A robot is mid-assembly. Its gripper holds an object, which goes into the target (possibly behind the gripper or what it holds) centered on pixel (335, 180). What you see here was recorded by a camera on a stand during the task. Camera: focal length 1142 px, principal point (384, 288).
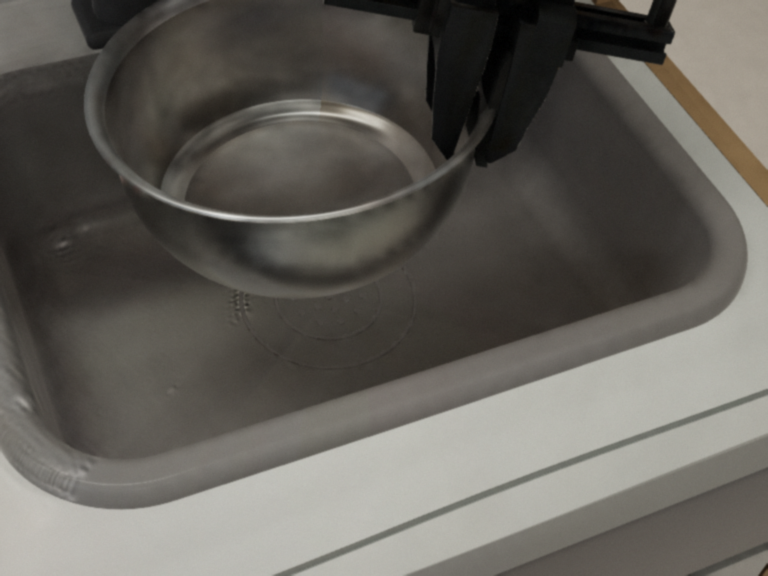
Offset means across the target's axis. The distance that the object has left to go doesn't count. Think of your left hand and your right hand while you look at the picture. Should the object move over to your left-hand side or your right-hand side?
It should move over to the right-hand side.
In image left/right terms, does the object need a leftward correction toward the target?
No
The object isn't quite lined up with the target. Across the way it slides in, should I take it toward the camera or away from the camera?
away
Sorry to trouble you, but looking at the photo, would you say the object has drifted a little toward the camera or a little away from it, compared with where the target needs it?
toward
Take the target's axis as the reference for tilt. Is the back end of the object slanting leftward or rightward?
It slants leftward.
